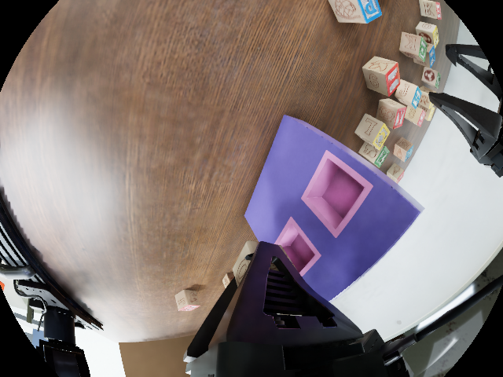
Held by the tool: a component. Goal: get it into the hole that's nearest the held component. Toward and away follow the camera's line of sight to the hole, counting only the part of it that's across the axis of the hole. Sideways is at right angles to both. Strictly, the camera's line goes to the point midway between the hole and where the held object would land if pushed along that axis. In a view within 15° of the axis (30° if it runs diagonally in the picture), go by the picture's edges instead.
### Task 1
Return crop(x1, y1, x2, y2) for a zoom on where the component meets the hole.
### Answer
crop(220, 200, 350, 330)
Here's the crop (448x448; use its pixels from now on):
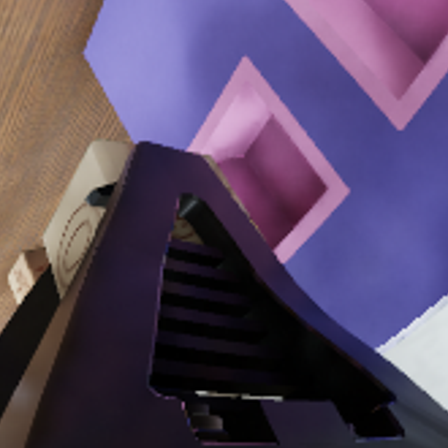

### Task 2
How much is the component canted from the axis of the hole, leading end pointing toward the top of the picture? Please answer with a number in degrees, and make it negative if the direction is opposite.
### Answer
-16

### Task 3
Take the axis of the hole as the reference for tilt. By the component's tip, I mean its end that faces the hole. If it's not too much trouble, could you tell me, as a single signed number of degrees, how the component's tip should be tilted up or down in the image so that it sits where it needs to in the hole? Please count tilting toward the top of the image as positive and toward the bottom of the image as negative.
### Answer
+16°

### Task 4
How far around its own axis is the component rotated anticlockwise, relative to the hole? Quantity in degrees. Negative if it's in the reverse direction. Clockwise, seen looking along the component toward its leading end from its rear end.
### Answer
11

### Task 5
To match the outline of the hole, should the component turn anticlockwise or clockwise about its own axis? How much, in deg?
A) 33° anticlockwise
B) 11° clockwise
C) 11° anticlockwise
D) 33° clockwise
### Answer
B

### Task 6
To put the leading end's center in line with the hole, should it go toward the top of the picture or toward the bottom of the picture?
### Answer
Up

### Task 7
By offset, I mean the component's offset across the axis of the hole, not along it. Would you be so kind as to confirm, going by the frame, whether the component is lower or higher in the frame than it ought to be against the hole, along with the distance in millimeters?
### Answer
Lower, 13.2 mm
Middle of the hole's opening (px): (252, 177)
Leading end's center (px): (210, 251)
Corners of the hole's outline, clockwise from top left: (246, 78), (328, 188), (255, 270), (191, 167)
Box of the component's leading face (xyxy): [156, 154, 279, 348]
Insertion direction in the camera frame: [0.86, 0.01, 0.51]
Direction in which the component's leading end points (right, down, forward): [0.88, 0.27, 0.40]
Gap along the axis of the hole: 15.2 mm
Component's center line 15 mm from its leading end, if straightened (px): (151, 269)
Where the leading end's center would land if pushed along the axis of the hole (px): (263, 234)
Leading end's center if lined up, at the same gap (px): (199, 191)
